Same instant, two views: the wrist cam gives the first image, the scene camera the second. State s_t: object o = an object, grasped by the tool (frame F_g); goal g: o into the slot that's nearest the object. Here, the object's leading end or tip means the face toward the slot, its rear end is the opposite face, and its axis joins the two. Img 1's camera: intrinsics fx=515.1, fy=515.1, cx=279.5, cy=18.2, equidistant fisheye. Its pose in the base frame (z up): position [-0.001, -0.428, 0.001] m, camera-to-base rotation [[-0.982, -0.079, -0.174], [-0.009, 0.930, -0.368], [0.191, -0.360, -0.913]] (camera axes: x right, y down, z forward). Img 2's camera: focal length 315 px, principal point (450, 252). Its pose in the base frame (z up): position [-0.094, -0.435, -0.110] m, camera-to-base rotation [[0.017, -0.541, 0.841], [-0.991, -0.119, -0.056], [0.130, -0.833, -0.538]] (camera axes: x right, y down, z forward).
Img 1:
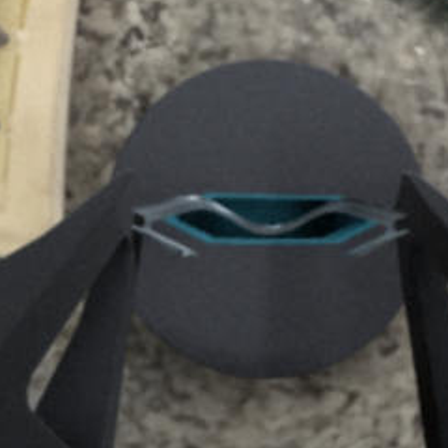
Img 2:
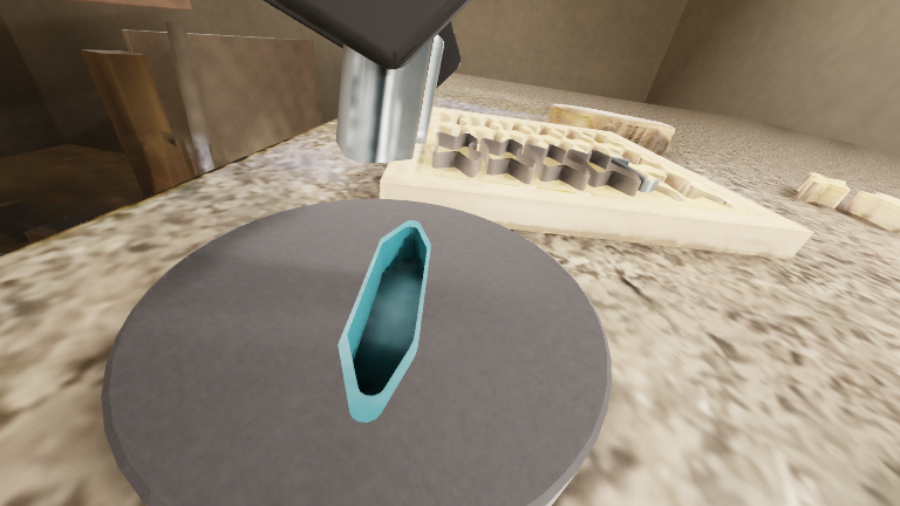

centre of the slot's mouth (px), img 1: (275, 219)
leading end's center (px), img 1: (268, 233)
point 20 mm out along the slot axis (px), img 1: (289, 220)
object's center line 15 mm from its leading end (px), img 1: (269, 230)
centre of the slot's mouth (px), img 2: (395, 283)
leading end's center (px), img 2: (392, 142)
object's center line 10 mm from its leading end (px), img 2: (399, 92)
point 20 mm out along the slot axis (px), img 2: (398, 212)
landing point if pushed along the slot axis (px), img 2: (388, 264)
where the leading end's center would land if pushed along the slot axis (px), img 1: (250, 229)

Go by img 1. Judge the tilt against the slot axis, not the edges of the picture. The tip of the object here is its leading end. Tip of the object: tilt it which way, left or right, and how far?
9.2° to the left

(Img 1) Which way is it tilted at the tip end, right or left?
right

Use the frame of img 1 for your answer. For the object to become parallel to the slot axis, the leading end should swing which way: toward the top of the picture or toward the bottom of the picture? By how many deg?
5.3 degrees up

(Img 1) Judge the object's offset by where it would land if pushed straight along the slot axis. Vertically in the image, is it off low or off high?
Low

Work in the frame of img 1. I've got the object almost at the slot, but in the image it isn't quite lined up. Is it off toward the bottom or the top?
bottom

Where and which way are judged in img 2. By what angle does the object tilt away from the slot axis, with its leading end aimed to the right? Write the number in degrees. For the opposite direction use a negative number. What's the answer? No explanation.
-6.6

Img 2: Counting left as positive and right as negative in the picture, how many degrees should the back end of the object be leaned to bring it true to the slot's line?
6.6°
